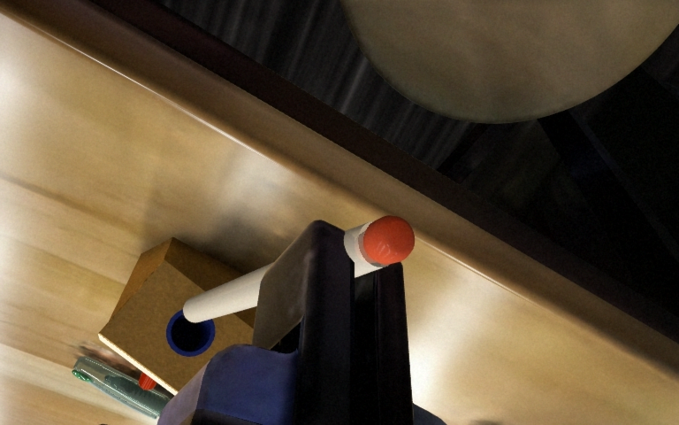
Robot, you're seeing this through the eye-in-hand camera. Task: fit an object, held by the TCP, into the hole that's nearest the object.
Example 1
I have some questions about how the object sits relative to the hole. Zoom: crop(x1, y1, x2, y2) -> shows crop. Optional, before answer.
crop(120, 250, 250, 380)
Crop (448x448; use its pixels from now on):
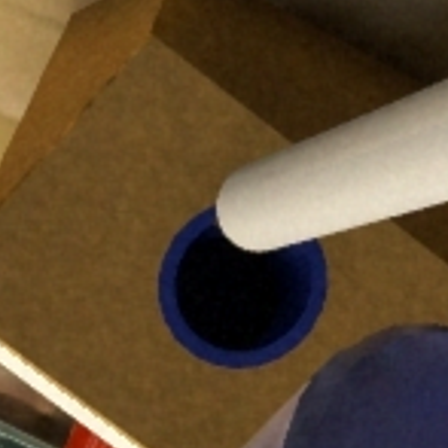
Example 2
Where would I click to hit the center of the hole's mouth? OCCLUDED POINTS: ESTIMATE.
(244, 282)
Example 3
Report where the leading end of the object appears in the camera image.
(216, 222)
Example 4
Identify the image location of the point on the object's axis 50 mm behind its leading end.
(383, 162)
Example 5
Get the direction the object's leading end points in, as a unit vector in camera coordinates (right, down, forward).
[-0.50, 0.25, 0.83]
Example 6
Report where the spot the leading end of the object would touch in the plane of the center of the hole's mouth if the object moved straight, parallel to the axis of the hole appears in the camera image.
(212, 225)
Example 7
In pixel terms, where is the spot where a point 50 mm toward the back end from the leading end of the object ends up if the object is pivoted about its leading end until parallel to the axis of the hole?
(293, 151)
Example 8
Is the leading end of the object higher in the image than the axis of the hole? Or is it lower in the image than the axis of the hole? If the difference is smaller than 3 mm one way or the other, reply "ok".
Higher
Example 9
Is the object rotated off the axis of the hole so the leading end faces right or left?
Left
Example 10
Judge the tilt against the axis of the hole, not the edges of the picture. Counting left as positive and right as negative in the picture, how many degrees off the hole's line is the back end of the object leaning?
-8.1°
